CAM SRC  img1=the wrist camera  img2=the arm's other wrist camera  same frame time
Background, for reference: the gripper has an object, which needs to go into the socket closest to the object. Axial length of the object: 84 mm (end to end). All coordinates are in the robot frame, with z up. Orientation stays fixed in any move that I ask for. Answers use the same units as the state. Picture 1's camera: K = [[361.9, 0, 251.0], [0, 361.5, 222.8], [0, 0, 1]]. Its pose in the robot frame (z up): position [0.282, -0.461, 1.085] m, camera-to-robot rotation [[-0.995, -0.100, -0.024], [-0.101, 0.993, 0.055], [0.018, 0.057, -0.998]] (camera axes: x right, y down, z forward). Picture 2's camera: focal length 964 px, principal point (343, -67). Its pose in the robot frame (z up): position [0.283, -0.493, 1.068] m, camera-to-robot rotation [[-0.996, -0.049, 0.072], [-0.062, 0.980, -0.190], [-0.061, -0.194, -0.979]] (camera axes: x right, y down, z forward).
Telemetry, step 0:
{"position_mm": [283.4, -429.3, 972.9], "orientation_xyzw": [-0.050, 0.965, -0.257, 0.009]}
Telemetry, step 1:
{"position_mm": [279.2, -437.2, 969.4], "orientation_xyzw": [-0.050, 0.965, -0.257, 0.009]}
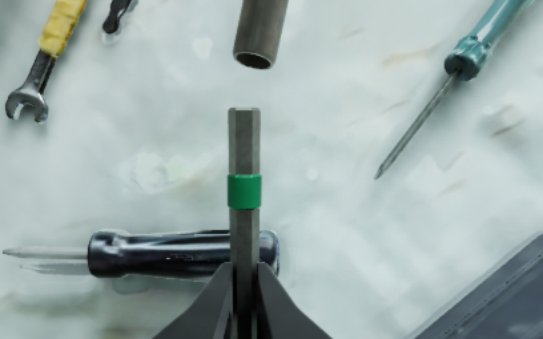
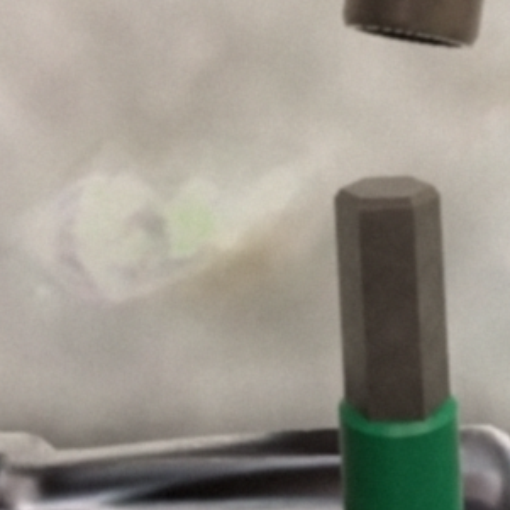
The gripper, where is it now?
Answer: [279.2, -437.2, 969.4]

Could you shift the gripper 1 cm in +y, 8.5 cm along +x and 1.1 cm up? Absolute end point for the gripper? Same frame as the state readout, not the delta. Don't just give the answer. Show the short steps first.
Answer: Now at [279.2, -437.2, 969.4]
Move by [85.0, 10.0, 11.0]
x: 279.2 + 85.0 = 364.2
y: -437.2 + 10.0 = -427.2
z: 969.4 + 11.0 = 980.4
So: [364.2, -427.2, 980.4]

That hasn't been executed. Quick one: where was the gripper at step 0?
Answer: [283.4, -429.3, 972.9]
